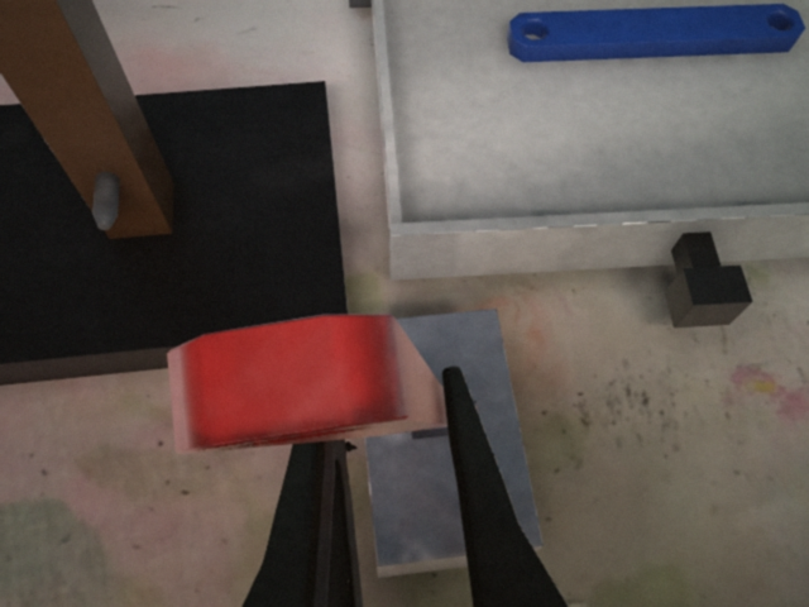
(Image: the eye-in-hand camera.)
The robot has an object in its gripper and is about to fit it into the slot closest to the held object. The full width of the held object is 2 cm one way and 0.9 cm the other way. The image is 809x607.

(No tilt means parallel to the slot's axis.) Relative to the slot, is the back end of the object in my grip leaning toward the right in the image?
No
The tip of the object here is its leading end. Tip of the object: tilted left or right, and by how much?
Right by 3°
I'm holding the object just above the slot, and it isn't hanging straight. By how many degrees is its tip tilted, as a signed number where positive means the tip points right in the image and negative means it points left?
3°
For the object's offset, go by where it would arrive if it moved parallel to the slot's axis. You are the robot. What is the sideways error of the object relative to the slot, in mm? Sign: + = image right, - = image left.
-8 mm
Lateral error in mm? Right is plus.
-8 mm
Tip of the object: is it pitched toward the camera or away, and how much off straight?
Away, 17°
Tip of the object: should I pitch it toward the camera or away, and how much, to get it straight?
Toward, 17°
